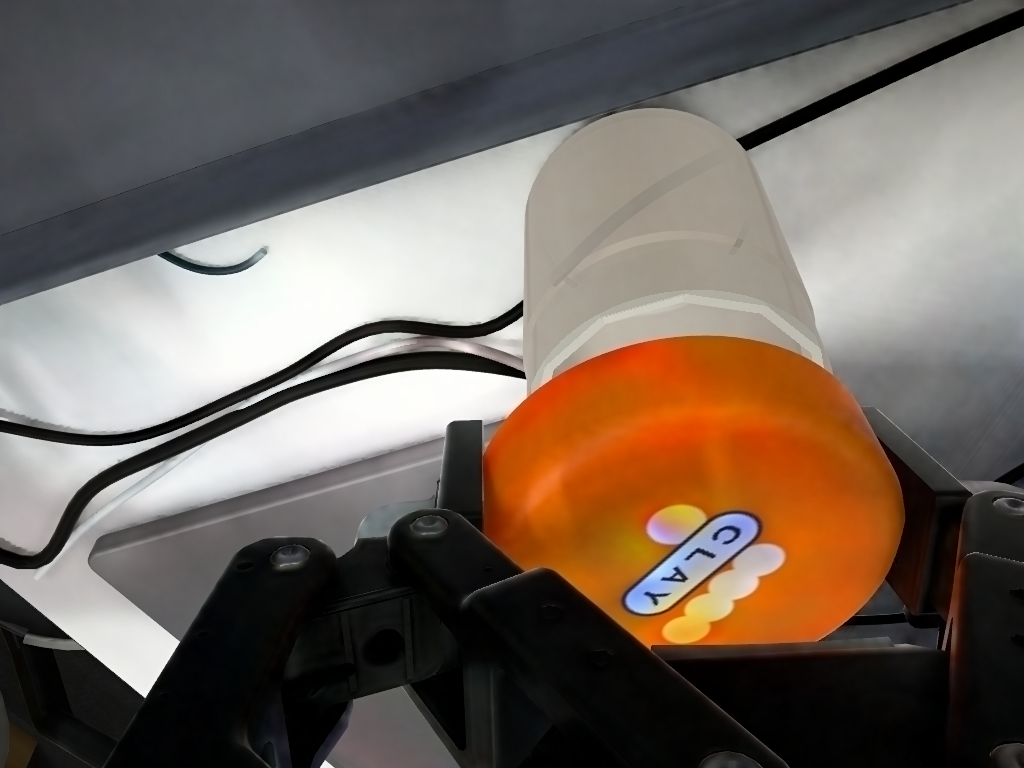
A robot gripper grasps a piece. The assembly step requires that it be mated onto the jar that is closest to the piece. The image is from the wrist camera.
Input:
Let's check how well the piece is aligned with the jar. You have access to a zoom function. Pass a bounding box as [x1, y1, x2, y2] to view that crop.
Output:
[310, 60, 920, 670]
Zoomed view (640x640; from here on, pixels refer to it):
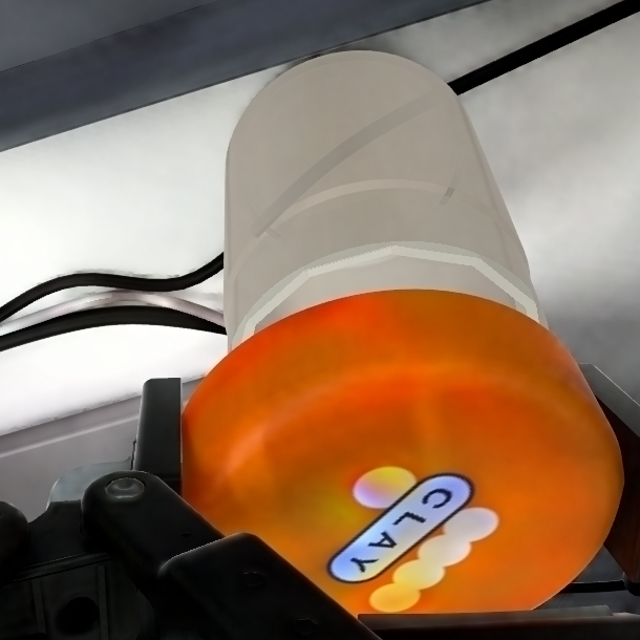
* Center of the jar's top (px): (386, 371)
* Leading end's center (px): (378, 452)
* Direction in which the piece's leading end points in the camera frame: [-0.04, -0.64, 0.77]
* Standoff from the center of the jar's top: 31.8 mm
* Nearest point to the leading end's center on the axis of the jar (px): (408, 491)
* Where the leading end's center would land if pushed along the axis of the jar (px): (359, 332)
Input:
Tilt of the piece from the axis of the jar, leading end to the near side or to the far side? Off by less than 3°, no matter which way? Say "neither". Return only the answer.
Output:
neither
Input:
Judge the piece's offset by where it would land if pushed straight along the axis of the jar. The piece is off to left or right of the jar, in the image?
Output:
Left
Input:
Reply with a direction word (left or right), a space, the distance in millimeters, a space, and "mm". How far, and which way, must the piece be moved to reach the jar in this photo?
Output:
right 4.1 mm
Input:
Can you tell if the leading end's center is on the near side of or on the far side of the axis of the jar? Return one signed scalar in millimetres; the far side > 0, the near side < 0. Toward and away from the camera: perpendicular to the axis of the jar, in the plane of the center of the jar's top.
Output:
-12.2
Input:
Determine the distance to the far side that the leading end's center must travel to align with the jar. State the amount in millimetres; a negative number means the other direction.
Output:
12.2
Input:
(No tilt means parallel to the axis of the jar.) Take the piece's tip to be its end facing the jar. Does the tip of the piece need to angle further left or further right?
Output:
Further right
